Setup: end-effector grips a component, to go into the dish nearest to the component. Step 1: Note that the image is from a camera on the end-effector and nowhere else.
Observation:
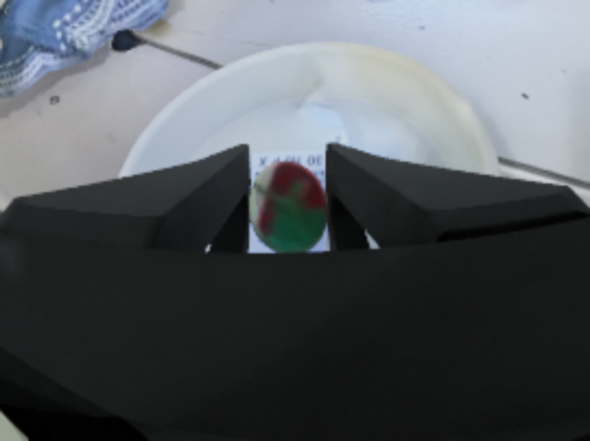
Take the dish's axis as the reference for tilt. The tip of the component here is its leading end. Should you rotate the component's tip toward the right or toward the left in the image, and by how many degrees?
Toward the right, 8°

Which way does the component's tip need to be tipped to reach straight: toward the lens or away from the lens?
Toward the lens, by 11°.

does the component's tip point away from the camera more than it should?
yes

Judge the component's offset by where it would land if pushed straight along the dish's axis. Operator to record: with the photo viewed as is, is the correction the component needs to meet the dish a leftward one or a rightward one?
Rightward

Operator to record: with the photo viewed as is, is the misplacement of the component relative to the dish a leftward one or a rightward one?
Leftward

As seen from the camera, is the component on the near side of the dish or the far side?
near
